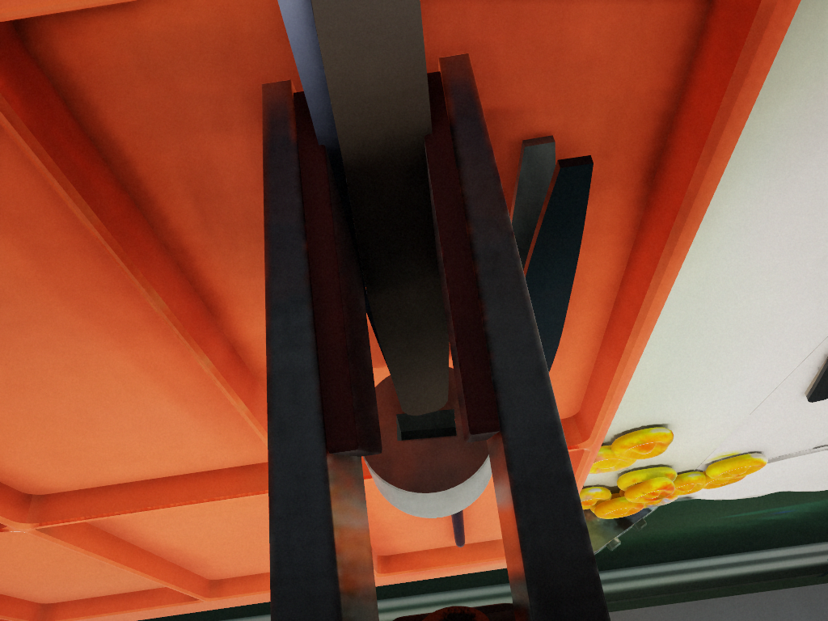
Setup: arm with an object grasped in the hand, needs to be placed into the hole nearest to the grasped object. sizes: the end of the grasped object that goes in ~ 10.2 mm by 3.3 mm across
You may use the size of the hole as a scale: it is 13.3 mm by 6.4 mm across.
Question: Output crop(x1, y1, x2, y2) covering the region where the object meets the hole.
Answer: crop(340, 340, 490, 490)
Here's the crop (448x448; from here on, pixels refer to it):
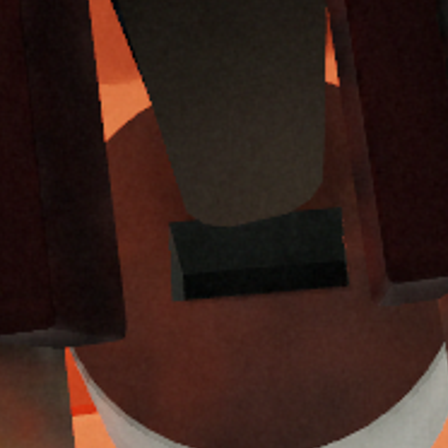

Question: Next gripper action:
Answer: Roll the object 9° clockwise, as seen from its tail end. Then push it straight in.
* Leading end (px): (254, 199)
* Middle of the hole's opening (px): (257, 253)
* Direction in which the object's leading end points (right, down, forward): [0.09, 0.55, 0.83]
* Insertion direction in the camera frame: [0.09, 0.54, 0.84]
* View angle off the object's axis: 25°
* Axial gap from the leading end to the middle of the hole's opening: 9.8 mm
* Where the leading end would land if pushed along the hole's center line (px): (263, 253)
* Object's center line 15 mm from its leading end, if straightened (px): (236, 103)
